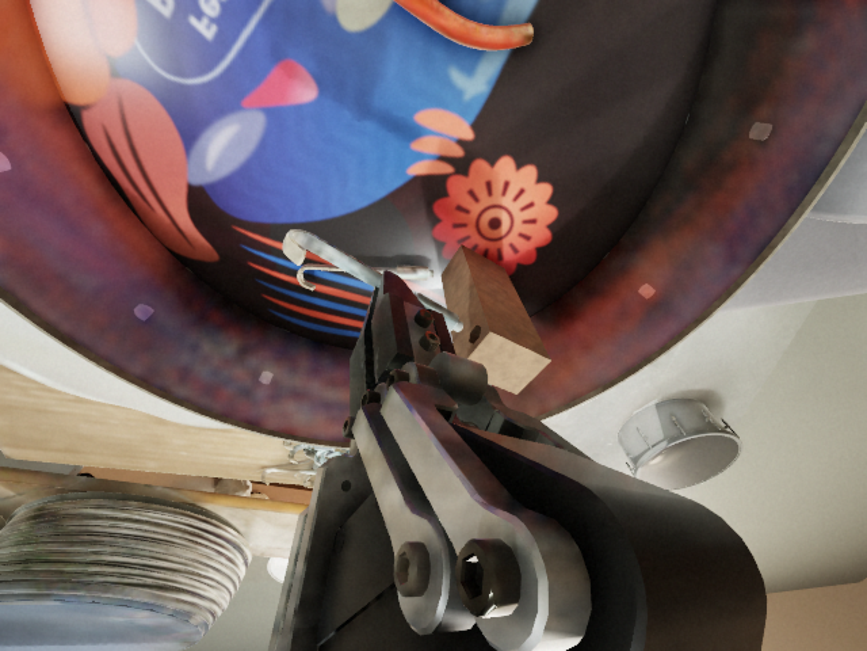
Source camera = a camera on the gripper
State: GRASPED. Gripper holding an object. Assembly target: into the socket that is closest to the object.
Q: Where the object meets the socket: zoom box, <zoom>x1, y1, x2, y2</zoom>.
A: <zoom>390, 270, 530, 410</zoom>
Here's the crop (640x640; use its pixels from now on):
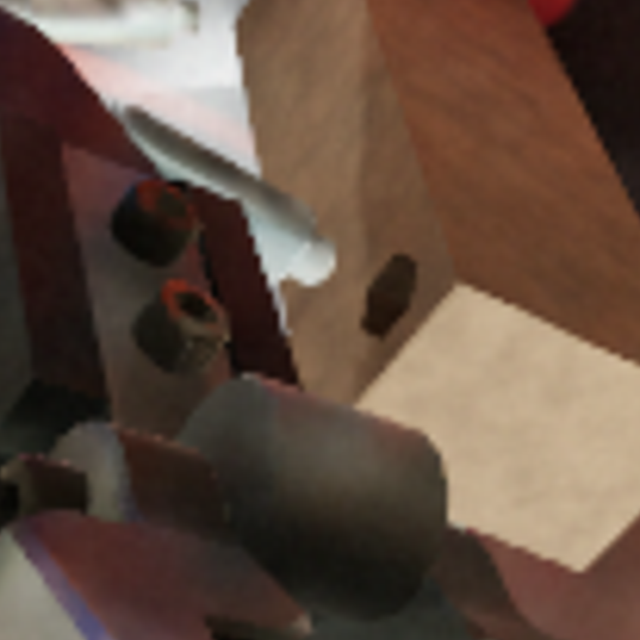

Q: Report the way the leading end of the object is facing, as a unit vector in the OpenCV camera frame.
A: [0.85, 0.47, 0.22]

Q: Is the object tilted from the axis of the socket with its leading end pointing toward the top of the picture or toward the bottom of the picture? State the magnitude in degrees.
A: 4 degrees down

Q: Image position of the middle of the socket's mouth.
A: (389,295)

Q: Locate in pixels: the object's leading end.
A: (327,266)

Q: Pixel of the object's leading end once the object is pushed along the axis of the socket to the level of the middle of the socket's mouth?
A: (417,307)

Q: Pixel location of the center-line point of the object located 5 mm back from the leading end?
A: (281,240)

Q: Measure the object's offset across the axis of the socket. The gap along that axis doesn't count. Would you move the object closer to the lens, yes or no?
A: No

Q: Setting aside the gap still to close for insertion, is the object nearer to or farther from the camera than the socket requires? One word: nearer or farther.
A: nearer
